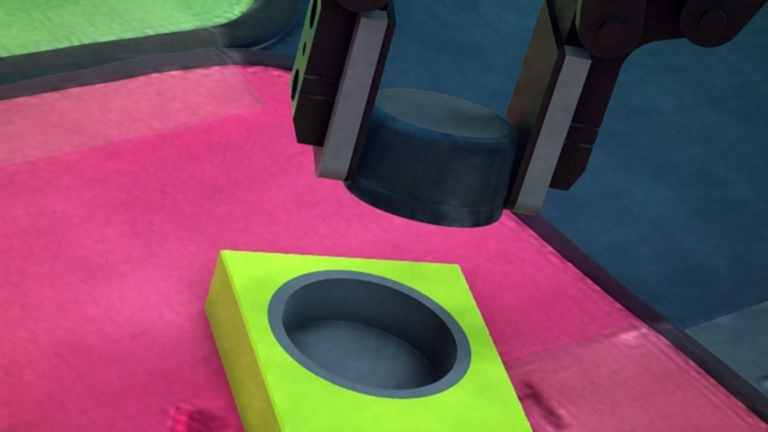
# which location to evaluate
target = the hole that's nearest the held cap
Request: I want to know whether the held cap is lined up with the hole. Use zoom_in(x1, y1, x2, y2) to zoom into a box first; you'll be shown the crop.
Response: zoom_in(220, 42, 610, 432)
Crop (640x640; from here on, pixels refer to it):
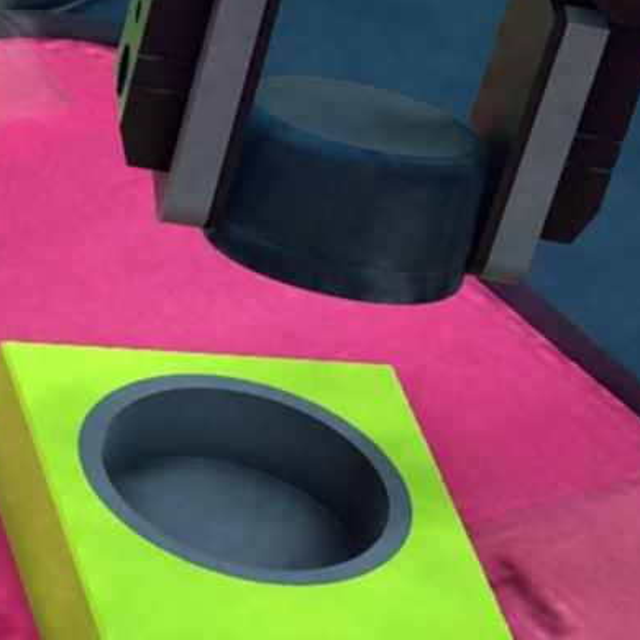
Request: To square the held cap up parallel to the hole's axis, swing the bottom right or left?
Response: left
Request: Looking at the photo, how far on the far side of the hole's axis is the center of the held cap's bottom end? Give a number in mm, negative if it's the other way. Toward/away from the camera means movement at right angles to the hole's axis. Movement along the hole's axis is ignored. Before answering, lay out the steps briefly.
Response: Bottom at (330, 256), hole at (246, 476)
Gap along the axis ≈ 28.1 mm
Pushed straight in, it lands at (271, 446)
Its miss has a component of 36.9 px to the far side
Scale that way ≈ 4.65 px/mm
Offset = 36.9 / 4.65 = 7.9 mm
Answer: 7.9
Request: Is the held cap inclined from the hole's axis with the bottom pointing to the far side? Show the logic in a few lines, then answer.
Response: If it were straight, the held cap would be seen about 59° from end-on
It's seen about 73° from end-on
Its upper end leans 73 - 59 = 14° to the far side, so its bottom points to the near side
Answer: no
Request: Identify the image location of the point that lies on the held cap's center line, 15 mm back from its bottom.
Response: (358, 137)
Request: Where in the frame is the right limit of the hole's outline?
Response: (388, 521)
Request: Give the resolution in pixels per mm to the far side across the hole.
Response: 4.7
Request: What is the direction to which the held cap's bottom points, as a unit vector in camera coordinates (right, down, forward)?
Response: [-0.22, 0.93, 0.30]
